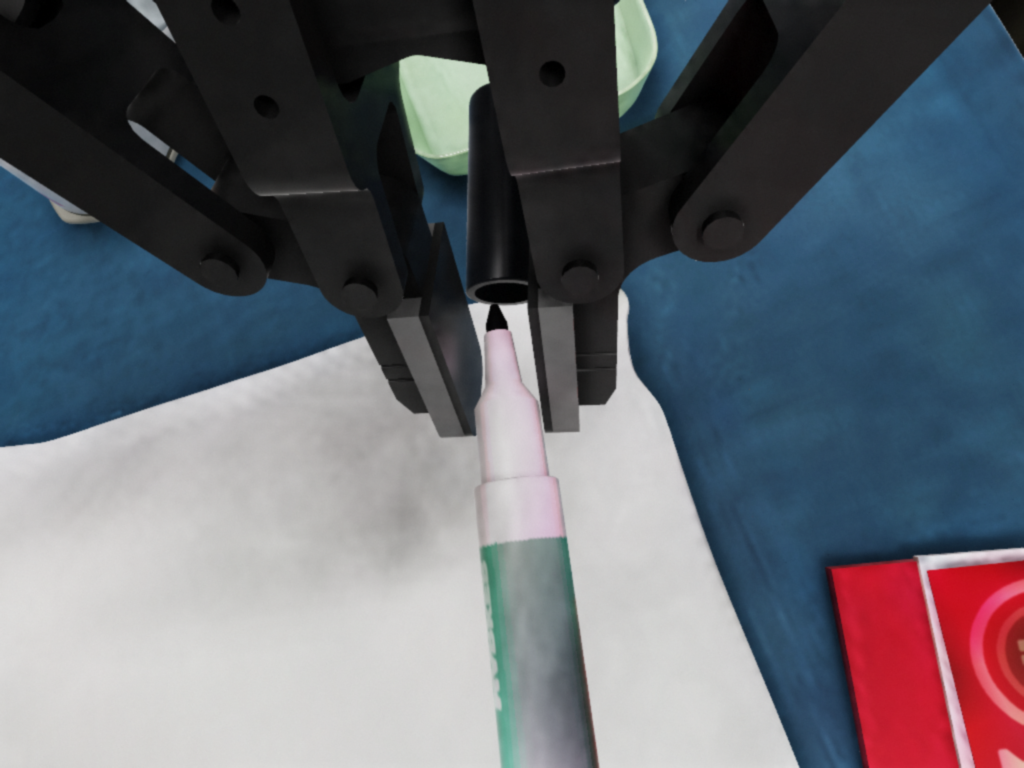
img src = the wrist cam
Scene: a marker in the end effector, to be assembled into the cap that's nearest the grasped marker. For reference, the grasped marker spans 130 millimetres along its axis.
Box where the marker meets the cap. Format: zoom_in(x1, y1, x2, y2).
zoom_in(390, 210, 610, 430)
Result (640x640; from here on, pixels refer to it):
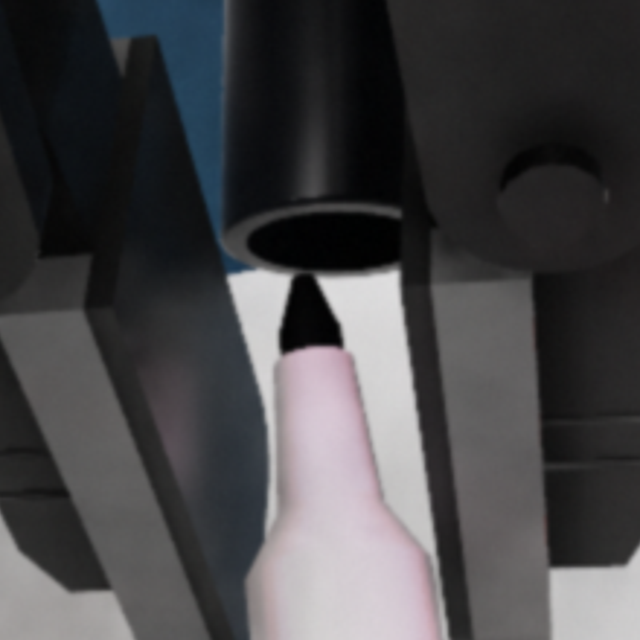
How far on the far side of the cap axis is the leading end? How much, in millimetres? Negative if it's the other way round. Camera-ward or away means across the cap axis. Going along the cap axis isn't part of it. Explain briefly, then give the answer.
Leading end at [303, 278], cap at [336, 242]
Gap along the axis ≈ 4.5 mm
Pushed straight in, it lands at [302, 212]
Its miss has a component of 30.5 px to the near side
Scale that way ≈ 5.12 px/mm
Offset = 30.5 / 5.12 = 6.0 mm
=> -6.0
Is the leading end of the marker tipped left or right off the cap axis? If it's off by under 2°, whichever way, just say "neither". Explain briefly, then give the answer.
Leading end at [303, 278]
20 mm back along its center line: [338, 571]
If it were straight, that would be at [308, 582]
The difference has a component of 31.1 px right
At about 16.04 px/mm, that's 31.1 / 16.04 = 1.9 mm
Its back end leans asin(1.9 / 20) = 5° that way, so its leading end points left
=> left
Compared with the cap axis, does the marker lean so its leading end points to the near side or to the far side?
far side
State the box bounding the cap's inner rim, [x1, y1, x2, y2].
[246, 211, 425, 271]
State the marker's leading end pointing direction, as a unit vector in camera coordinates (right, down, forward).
[-0.12, -0.94, 0.31]
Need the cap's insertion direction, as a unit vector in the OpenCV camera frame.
[-0.02, -0.98, 0.20]
